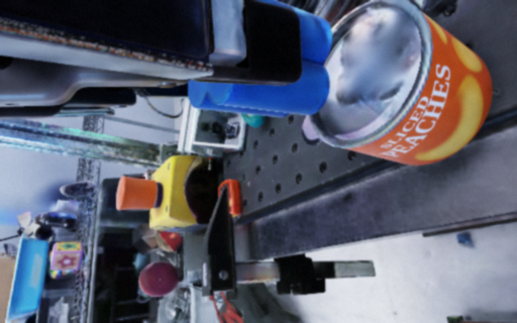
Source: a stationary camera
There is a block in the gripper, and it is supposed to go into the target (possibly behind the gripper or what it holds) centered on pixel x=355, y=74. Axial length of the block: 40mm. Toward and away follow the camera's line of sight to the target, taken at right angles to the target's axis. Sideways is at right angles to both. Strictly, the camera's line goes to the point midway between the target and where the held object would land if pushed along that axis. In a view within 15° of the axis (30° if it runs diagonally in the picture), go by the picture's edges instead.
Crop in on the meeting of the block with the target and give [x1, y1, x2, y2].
[170, 0, 470, 300]
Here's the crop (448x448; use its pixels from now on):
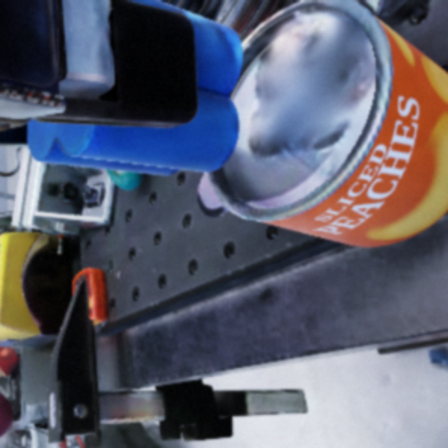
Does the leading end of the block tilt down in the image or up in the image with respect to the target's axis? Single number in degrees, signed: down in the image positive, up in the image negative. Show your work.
Leading end at [191, 106]
10 mm back along its center line: [162, 100]
If it were straight, that would be at [162, 94]
The difference has a component of 5.0 px down in the image
At about 4.01 px/mm, that's 5.0 / 4.01 = 1.2 mm
Its rear end leans asin(1.2 / 10) = 7° that way, so its leading end points up in the image
Answer: -7
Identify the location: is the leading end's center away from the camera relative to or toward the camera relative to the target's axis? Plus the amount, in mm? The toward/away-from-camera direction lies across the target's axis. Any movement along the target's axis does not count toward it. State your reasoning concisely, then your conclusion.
Leading end at [191, 106], target at [277, 111]
Gap along the axis ≈ 25.7 mm
Pushed straight in, it lands at [254, 132]
Its miss has a component of 11.5 px away from the camera
Scale that way ≈ 2.41 px/mm
Offset = 11.5 / 2.41 = 4.8 mm
Answer: Away, 4.8 mm
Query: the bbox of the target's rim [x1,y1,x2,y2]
[207, 10, 375, 208]
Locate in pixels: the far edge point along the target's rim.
[219, 88]
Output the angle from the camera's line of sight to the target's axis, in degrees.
44°
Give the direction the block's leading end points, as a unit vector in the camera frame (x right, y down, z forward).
[0.82, 0.00, 0.57]
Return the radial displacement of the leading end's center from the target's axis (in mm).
9.4 mm
